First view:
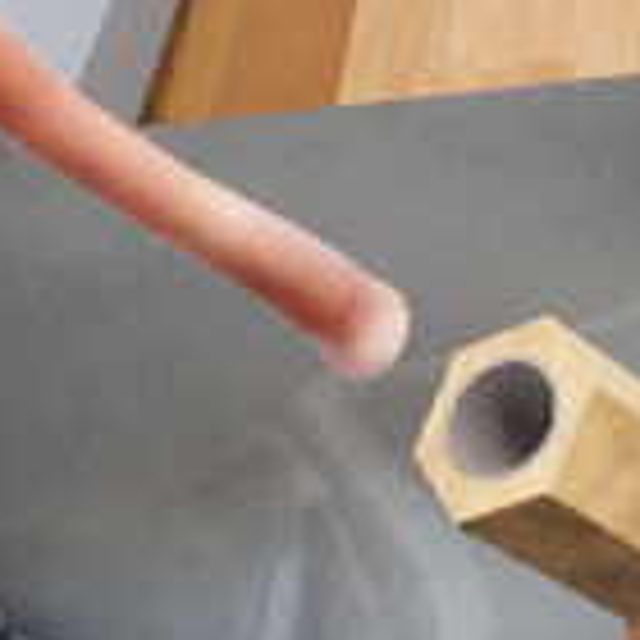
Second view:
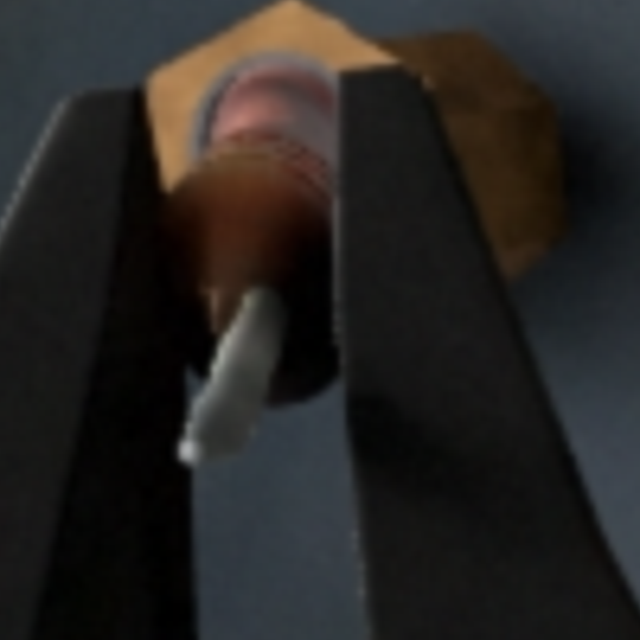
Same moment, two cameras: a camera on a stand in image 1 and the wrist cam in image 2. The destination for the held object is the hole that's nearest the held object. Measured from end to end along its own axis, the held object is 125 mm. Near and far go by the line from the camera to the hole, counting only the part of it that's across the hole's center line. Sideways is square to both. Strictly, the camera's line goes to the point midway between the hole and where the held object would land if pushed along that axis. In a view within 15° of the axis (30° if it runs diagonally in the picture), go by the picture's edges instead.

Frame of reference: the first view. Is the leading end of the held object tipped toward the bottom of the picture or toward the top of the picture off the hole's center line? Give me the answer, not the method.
down
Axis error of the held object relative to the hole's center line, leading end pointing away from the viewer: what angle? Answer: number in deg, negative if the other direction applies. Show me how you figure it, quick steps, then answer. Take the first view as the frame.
If it were straight, the held object would be seen about 50° from end-on
It's seen about 58° from end-on
Its back end leans 58 - 50 = 8° away from the viewer, so its leading end points toward the viewer
So: -8
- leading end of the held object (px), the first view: (378, 341)
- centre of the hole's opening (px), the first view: (500, 419)
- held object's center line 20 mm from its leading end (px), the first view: (228, 234)
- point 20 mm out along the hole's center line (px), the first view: (377, 341)
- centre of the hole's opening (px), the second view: (289, 160)
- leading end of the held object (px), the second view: (290, 144)
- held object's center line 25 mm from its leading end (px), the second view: (285, 170)
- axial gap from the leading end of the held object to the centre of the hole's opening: 19.7 mm
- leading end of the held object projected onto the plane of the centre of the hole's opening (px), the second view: (290, 163)
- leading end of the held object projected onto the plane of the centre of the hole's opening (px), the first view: (499, 418)
